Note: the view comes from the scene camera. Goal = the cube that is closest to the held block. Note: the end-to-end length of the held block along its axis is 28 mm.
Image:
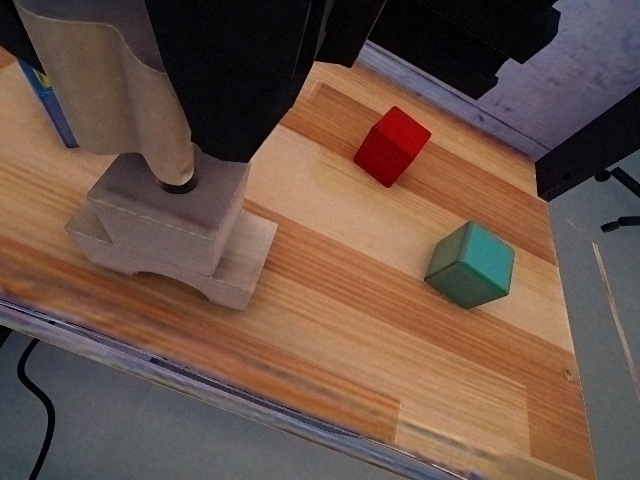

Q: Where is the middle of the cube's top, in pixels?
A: (178, 174)

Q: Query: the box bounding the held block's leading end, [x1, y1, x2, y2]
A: [67, 80, 224, 190]

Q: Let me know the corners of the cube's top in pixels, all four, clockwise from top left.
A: (147, 116), (253, 159), (213, 241), (81, 195)

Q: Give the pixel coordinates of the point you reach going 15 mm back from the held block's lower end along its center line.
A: (147, 76)

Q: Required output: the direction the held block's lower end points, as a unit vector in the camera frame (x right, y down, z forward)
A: [-0.35, 0.44, 0.83]

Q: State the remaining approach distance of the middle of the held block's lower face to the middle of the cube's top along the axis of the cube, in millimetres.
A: 9.7 mm

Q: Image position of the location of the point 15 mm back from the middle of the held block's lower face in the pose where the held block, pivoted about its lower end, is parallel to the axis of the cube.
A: (145, 75)

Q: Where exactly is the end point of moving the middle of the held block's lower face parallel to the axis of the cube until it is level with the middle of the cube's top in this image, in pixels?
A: (160, 160)

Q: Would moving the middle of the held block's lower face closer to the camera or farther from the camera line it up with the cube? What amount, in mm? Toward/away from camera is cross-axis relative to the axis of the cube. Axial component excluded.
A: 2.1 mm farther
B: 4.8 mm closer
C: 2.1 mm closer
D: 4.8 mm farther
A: B

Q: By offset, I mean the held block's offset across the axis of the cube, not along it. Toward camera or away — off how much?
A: 4.8 mm away from the camera.

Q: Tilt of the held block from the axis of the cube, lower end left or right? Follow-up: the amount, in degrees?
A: 1.1° left

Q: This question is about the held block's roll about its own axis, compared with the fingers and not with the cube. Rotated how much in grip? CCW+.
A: +1.8°

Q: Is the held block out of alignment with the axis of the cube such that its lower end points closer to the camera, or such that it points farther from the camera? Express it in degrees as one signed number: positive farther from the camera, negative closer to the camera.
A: 0.9

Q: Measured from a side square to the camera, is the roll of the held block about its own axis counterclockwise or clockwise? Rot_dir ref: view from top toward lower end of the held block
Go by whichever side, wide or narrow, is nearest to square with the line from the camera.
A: Clockwise
